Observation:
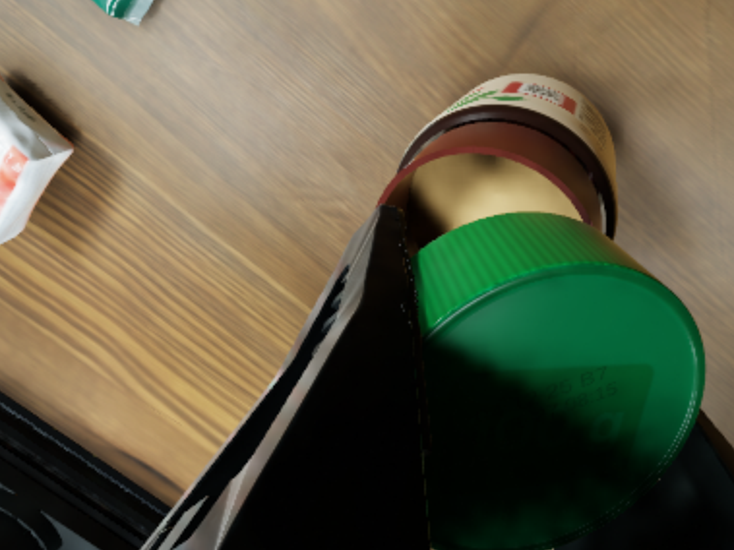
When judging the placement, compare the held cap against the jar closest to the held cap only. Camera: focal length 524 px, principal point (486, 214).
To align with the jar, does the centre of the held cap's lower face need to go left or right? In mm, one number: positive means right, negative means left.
-13.9
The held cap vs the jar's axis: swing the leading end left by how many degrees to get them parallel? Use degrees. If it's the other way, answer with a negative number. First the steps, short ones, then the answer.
Leading end at (509, 351)
20 mm back along its center line: (543, 411)
If it were straight, that would be at (491, 418)
The difference has a component of 46.2 px right
At about 5.26 px/mm, that's 46.2 / 5.26 = 8.8 mm
Its tail end leans asin(8.8 / 20) = 26° that way, so its leading end points left
Final answer: -26
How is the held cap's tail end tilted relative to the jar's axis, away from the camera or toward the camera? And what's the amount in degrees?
toward, 12°
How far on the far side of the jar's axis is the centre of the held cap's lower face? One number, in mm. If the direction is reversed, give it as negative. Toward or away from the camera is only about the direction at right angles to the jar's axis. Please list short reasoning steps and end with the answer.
Leading end at (509, 351), jar at (480, 259)
Gap along the axis ≈ 18.5 mm
Pushed straight on, it lands at (522, 305)
Its miss has a component of 28.7 px away from the camera
Scale that way ≈ 3.28 px/mm
Offset = 28.7 / 3.28 = 8.8 mm
Final answer: 8.8
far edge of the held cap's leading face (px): (478, 470)
